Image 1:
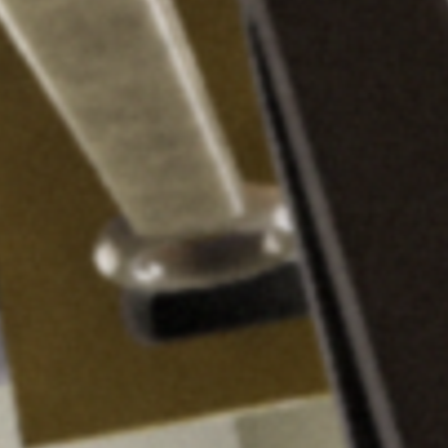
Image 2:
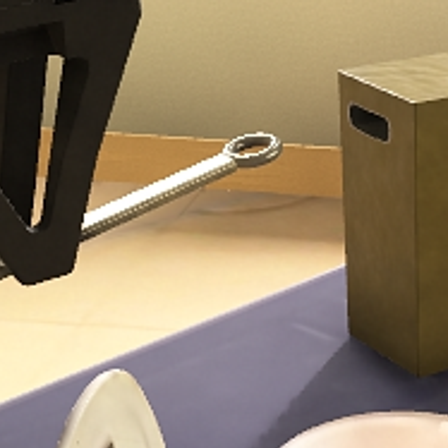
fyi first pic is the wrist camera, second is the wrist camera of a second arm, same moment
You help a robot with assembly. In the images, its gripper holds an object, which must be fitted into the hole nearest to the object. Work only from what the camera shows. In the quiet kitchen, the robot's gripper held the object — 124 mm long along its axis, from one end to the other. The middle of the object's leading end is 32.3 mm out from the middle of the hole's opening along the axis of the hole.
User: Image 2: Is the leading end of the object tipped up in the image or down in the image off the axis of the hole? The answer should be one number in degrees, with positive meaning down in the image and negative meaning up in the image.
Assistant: -12

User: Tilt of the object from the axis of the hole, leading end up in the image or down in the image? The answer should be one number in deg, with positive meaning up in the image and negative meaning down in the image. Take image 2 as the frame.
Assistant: +12

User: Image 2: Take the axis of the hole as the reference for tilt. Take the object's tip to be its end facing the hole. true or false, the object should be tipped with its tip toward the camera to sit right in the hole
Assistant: false
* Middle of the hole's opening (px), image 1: [235, 289]
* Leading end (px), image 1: [218, 268]
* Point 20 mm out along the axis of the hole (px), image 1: [224, 275]
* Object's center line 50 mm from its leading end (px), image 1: [112, 60]
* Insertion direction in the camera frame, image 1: [0.11, 0.15, 0.98]
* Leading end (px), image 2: [277, 139]
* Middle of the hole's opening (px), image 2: [369, 123]
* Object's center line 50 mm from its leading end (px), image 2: [131, 205]
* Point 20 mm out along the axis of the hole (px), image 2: [313, 133]
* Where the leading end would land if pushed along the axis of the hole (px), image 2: [368, 122]
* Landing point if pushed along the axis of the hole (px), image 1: [236, 290]

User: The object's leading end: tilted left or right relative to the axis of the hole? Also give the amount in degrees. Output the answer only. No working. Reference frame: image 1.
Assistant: Right, 4°
